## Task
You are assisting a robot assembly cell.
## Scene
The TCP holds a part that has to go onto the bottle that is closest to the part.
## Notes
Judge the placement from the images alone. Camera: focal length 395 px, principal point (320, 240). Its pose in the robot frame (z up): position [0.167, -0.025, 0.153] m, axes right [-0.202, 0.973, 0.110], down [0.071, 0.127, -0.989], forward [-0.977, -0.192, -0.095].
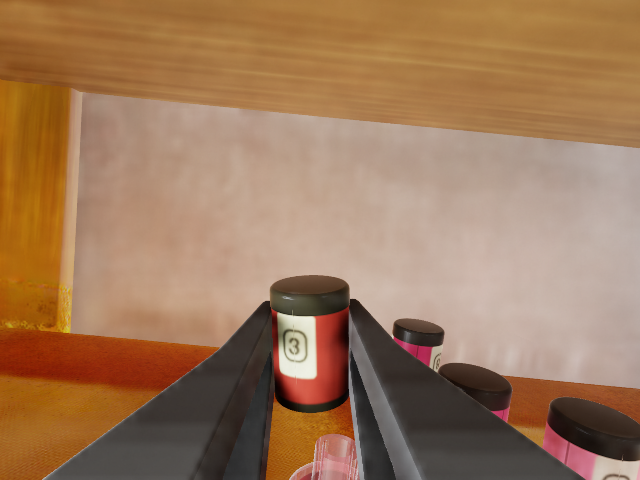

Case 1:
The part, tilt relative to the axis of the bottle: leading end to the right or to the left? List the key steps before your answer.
Leading end at (312, 390)
30 mm back along its center line: (309, 290)
If it were straight, that would be at (324, 289)
The difference has a component of 13.6 px to the left
At about 3.59 px/mm, that's 13.6 / 3.59 = 3.8 mm
Its rear end leans asin(3.8 / 30) = 7° that way, so its leading end points to the right
Answer: right

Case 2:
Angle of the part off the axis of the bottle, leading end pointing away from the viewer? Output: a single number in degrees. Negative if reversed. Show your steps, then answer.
If it were straight, the part would be seen about 64° from end-on
It's seen about 60° from end-on
Its rear end leans 64 - 60 = 4° toward the viewer, so its leading end points away from the viewer
Answer: 4

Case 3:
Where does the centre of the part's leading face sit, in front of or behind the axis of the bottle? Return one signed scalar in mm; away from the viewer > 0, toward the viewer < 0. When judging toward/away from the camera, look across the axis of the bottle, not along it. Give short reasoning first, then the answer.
Leading end at (312, 390), bottle at (337, 447)
Gap along the axis ≈ 15.3 mm
Pushed straight on, it lands at (306, 440)
Its miss has a component of 1.4 px away from the viewer
Scale that way ≈ 2.08 px/mm
Offset = 1.4 / 2.08 = 0.7 mm
Answer: 0.7

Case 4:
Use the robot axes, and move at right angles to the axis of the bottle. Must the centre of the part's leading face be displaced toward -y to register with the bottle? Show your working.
Move to the right ≈ 9.2 mm, along [-0.13, 0.99, 0.00]
Move away from the viewer ≈ -0.7 mm, along [-0.99, -0.13, 0.00]
y: 9.2 × 0.99 + -0.7 × -0.13 = 9.2 mm
Answer: no

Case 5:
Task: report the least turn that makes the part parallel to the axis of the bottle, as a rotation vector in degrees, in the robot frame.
[-7, -5, 0]

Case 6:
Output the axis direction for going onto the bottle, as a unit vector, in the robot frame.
[0.00, 0.00, -1.00]
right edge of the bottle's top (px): (360, 450)
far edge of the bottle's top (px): (338, 434)
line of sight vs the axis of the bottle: 57°
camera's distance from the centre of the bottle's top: 12.9 cm
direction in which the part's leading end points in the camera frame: [0.02, 0.99, 0.16]
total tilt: 8°
